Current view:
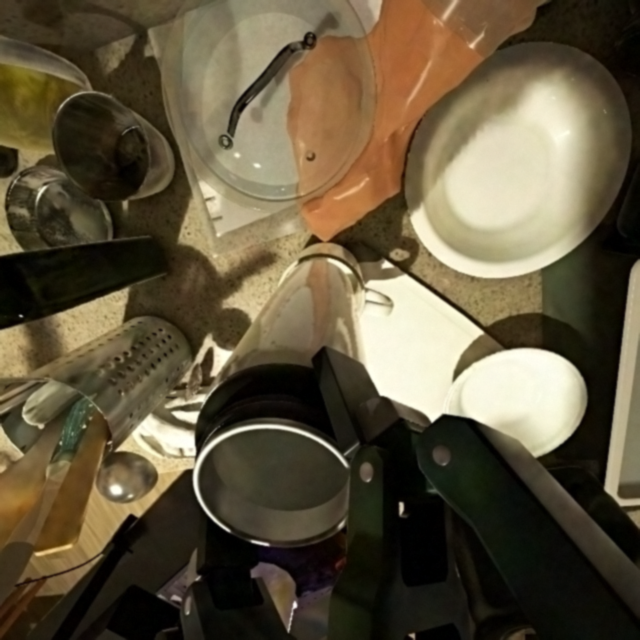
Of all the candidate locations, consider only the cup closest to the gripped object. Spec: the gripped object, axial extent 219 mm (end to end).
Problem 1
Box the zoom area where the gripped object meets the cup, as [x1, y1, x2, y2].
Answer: [220, 210, 520, 510]
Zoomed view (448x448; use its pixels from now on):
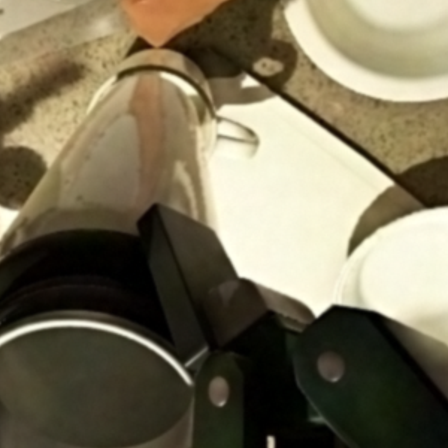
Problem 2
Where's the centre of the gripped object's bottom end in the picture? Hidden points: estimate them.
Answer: [145, 127]
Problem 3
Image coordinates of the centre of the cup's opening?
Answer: [150, 132]
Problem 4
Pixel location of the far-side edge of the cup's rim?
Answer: [136, 186]
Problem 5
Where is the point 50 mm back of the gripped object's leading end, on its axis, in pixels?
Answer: [139, 153]
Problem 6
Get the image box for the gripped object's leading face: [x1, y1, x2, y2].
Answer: [92, 74, 198, 176]
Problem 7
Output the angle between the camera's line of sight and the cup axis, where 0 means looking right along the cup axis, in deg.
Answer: 16 degrees
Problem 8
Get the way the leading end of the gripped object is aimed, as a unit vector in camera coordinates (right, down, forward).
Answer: [0.05, -0.36, 0.93]
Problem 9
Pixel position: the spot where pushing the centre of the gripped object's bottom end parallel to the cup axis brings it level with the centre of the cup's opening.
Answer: [147, 119]
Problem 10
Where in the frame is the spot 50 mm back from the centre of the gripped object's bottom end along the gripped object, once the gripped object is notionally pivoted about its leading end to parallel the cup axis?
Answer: [138, 151]
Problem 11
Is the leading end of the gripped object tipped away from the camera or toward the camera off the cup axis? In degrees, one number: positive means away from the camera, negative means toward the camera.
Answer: -1
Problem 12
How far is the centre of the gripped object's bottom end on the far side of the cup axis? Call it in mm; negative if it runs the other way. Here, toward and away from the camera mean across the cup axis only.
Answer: -8.3
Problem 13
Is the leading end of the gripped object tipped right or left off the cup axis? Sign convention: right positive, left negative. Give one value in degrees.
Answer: -1
